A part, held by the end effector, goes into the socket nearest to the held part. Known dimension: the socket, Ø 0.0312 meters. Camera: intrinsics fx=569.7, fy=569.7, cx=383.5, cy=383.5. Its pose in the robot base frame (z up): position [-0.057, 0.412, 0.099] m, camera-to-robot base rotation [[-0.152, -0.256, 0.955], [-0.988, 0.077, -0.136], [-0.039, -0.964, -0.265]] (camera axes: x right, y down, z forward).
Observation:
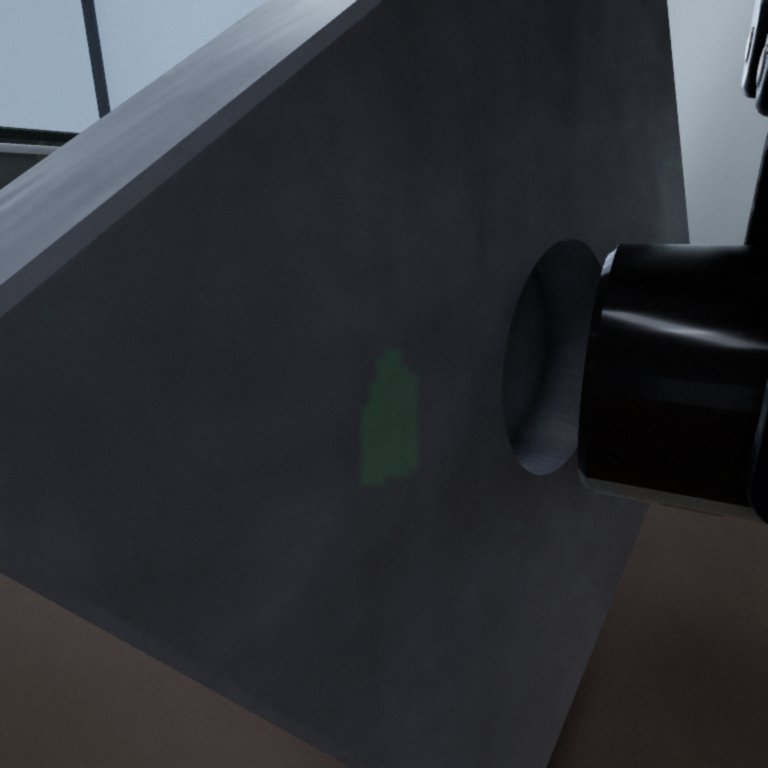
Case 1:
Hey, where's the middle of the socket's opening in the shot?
(563, 359)
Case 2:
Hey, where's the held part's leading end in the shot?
(598, 368)
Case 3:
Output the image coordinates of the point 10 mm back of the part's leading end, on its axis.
(689, 377)
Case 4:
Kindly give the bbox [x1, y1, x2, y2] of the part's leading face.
[575, 243, 616, 488]
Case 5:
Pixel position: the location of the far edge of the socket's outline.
(605, 365)
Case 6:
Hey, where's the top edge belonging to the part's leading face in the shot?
(614, 245)
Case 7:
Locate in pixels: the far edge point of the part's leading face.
(609, 370)
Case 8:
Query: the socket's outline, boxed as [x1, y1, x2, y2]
[502, 238, 608, 474]
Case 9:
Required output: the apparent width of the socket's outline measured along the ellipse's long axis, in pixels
238 px
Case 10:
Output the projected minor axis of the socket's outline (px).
101 px
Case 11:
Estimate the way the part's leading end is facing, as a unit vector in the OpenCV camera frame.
[-0.89, -0.12, 0.44]
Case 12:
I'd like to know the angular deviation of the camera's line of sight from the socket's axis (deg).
66.2°
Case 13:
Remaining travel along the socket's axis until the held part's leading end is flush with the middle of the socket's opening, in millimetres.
5.5 mm
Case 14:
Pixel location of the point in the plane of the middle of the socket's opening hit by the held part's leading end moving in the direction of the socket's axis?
(557, 362)
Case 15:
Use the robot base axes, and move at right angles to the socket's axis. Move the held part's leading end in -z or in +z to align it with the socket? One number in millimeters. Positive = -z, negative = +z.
-0.1
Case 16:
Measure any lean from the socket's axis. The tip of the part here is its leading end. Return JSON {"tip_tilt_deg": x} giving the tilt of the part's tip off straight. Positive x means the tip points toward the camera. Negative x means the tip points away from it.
{"tip_tilt_deg": 14.9}
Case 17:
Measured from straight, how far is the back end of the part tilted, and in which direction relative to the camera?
14.9°, away from the camera
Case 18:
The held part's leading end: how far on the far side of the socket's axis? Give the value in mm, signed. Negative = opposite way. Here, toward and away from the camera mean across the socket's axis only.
-1.7
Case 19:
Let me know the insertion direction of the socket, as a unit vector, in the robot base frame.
[0.77, 0.64, 0.00]
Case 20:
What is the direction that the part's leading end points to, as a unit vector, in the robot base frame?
[0.58, 0.81, 0.04]
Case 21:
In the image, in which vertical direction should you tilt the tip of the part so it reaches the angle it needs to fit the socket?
Up
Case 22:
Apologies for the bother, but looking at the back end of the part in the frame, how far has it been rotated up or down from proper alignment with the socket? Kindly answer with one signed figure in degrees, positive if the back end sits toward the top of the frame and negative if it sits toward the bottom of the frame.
+1.7°
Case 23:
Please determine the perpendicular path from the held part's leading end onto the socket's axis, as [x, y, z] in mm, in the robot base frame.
[1.2, -1.4, 0.1]
